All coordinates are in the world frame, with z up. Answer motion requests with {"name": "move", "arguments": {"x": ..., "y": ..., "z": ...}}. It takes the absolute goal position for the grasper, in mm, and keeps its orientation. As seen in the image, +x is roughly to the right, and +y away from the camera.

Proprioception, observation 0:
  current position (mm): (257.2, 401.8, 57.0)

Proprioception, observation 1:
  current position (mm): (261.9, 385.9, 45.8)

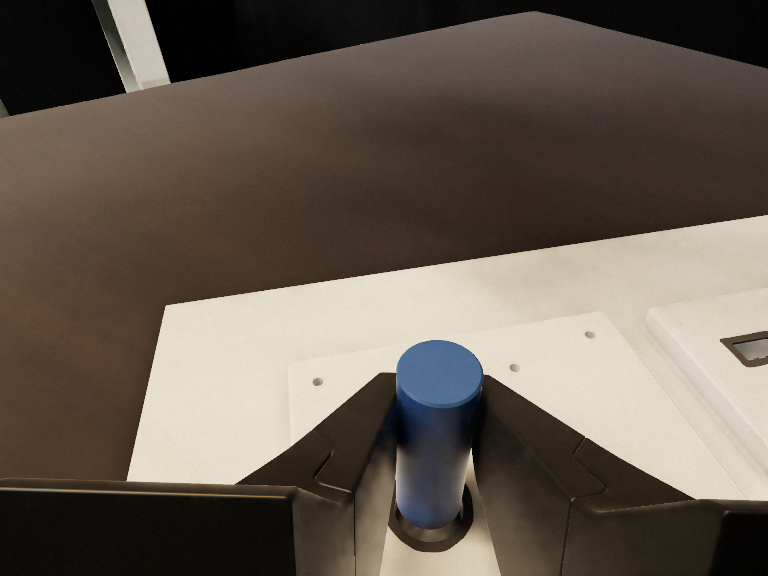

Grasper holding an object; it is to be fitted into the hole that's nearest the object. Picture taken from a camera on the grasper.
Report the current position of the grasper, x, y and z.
(261.9, 385.9, 45.8)

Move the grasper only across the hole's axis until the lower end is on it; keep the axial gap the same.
{"name": "move", "arguments": {"x": 262.1, "y": 384.3, "z": 45.8}}

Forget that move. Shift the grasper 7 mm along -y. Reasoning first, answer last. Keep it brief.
Now at (261.9, 385.9, 45.8)
Move by (0.0, -7.0, 0.0)
x: 261.9 + 0.0 = 261.9
y: 385.9 - 7.0 = 378.9
z: 45.8 + 0.0 = 45.8
=> {"name": "move", "arguments": {"x": 261.9, "y": 378.9, "z": 45.8}}

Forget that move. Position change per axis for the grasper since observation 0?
(4.7, -15.9, -11.2)
